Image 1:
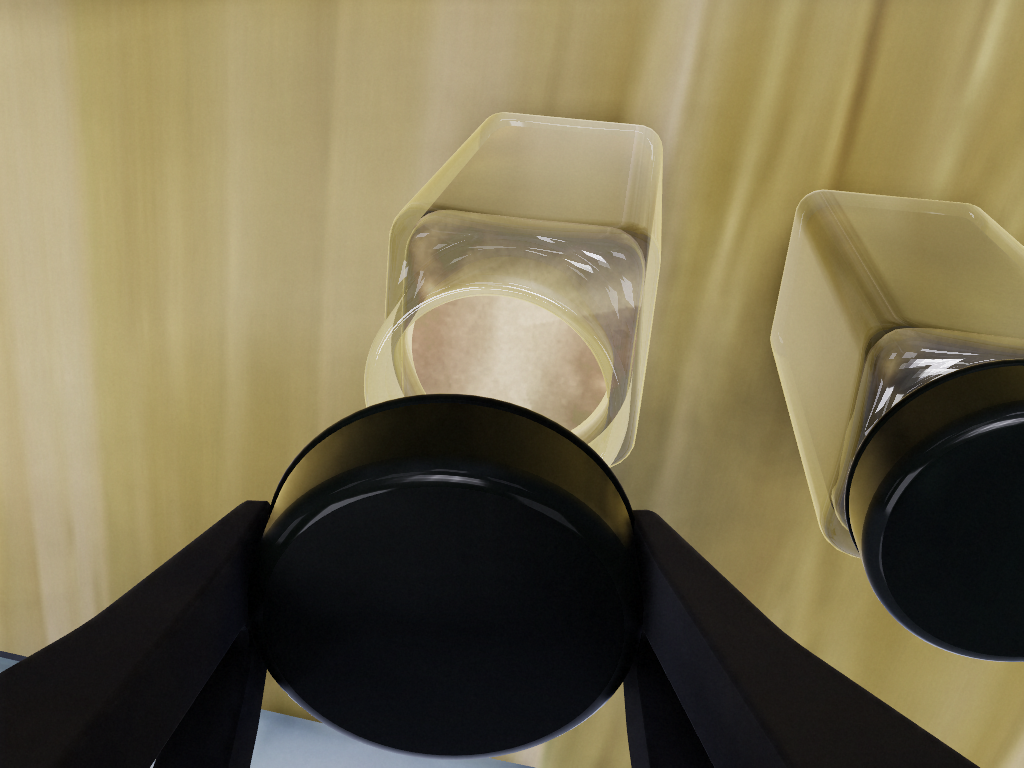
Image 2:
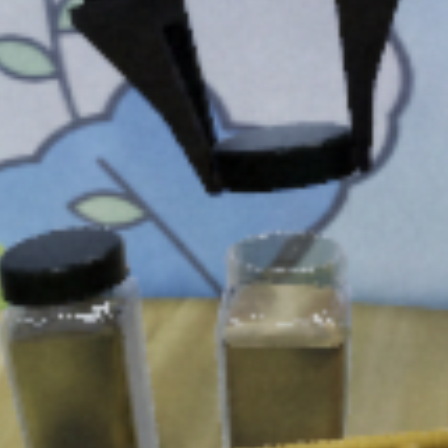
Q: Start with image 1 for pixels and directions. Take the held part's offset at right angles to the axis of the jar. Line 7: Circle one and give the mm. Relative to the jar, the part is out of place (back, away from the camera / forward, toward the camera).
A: Back, away from the camera, 6.7 mm
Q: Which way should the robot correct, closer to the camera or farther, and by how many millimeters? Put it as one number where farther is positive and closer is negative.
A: -6.7 mm
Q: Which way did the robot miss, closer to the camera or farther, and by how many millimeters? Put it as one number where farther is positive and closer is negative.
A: +6.7 mm
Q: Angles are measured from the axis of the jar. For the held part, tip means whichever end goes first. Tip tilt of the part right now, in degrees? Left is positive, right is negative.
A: +8°
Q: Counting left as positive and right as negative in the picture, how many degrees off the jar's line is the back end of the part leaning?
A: -8°
